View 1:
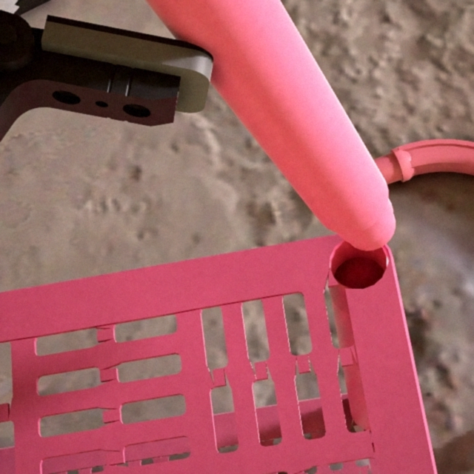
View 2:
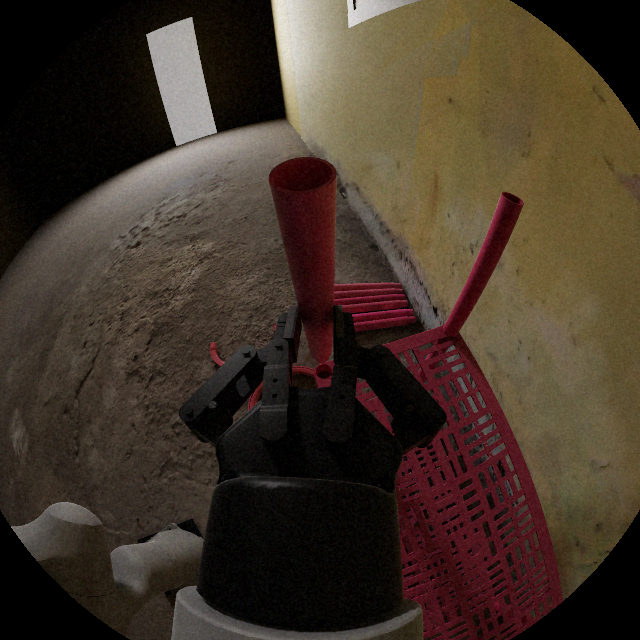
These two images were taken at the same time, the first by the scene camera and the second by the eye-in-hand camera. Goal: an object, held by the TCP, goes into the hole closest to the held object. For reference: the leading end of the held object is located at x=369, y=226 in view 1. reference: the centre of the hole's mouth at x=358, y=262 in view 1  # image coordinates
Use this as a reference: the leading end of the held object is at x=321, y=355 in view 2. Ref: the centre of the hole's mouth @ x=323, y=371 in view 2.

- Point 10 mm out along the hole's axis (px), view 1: x=357, y=252
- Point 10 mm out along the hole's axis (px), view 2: x=323, y=368
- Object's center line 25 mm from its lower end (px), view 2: x=320, y=350
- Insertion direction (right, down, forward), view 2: [0.07, 0.59, 0.81]
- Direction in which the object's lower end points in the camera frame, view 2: [0.03, 0.39, 0.92]
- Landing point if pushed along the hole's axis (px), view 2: x=323, y=367
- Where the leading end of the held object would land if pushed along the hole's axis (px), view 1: x=371, y=261

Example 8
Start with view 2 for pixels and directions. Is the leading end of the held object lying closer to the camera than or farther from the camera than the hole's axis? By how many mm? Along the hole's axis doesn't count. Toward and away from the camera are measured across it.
5.1 mm farther

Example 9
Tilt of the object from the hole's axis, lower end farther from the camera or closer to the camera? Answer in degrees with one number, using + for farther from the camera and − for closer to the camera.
13.1

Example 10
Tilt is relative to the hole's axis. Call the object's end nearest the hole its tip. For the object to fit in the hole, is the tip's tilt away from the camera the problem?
Yes

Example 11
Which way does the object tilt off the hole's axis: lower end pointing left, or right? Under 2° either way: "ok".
ok
